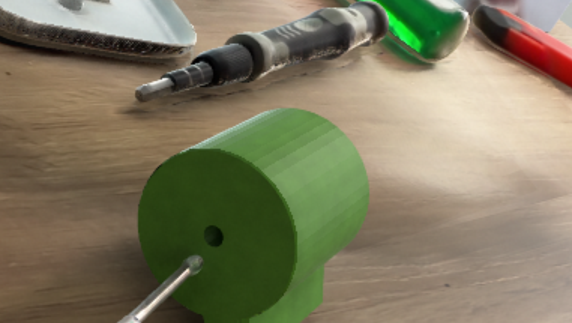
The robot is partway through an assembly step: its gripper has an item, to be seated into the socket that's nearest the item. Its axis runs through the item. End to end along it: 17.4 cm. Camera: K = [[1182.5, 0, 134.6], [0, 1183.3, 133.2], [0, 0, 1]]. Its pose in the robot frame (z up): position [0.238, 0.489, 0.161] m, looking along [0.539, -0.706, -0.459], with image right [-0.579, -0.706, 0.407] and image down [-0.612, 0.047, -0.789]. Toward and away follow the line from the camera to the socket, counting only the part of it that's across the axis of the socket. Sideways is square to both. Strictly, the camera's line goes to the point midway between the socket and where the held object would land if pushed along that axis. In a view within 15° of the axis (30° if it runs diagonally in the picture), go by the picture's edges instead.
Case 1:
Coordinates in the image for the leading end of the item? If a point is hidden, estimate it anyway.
(197, 261)
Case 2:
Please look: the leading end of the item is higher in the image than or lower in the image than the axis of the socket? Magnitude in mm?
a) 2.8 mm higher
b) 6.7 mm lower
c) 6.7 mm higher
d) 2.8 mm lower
d
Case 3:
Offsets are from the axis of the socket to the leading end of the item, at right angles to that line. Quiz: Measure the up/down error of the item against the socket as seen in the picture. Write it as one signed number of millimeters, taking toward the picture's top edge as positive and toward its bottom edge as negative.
-2.8 mm
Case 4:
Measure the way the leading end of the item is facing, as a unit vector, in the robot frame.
[0.36, -0.93, 0.02]
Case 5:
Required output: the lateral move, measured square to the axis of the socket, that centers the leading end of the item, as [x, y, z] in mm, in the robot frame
[-0.3, -0.1, 7.7]
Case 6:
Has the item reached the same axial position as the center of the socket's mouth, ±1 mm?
Yes
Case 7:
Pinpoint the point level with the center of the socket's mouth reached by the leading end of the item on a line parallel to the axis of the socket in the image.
(197, 260)
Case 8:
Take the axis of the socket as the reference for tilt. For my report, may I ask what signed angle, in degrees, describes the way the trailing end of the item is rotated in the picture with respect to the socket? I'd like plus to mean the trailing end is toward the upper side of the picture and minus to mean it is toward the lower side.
-5°
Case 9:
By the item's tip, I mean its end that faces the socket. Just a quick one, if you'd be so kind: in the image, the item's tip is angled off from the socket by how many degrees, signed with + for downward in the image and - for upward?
-5°
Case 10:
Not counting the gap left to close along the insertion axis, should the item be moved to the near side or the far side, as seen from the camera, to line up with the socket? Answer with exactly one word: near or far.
near
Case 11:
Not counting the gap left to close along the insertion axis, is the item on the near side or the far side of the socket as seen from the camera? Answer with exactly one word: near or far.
far
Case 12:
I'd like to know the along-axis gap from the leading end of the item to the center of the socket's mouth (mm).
0.1
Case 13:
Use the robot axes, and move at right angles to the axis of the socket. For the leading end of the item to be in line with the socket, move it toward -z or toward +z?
+z
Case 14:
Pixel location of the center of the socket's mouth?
(213, 236)
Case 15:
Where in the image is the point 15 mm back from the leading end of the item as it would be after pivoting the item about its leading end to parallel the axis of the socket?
(165, 282)
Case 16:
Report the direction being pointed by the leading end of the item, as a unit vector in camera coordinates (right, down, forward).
[0.46, -0.28, 0.84]
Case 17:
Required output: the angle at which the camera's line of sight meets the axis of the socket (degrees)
33
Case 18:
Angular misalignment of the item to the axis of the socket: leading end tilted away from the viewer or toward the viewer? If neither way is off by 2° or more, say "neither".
neither
